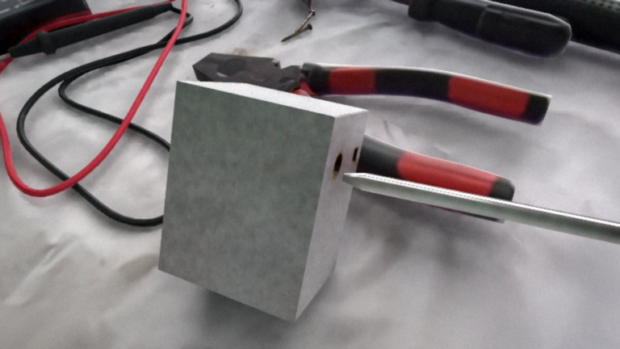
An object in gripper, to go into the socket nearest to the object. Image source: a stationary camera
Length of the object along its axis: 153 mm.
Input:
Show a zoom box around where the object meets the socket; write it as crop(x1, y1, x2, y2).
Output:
crop(310, 90, 460, 240)
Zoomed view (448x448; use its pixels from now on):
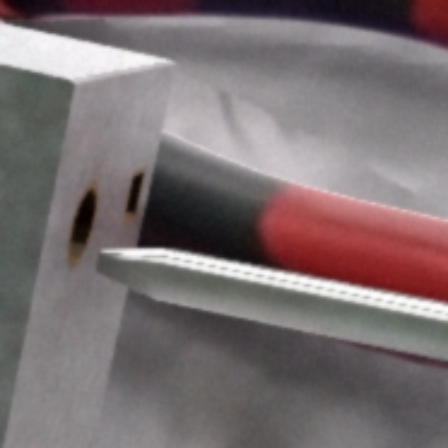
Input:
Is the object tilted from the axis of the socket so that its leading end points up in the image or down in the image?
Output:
Down
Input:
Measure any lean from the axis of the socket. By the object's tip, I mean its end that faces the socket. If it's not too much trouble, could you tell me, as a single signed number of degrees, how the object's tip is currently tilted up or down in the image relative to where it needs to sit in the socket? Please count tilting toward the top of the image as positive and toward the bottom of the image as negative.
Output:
-3.6°
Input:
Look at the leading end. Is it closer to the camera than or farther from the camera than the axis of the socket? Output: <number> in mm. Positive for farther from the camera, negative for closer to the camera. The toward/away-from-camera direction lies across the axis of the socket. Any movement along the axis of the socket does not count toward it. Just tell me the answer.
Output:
0
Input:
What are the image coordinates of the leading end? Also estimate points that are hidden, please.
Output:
(100, 261)
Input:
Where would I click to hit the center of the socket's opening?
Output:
(83, 224)
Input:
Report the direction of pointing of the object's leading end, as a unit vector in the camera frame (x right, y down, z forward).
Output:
[-0.92, -0.19, 0.35]
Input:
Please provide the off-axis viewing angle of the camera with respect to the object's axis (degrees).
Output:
74.1
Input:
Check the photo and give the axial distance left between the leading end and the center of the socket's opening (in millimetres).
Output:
3
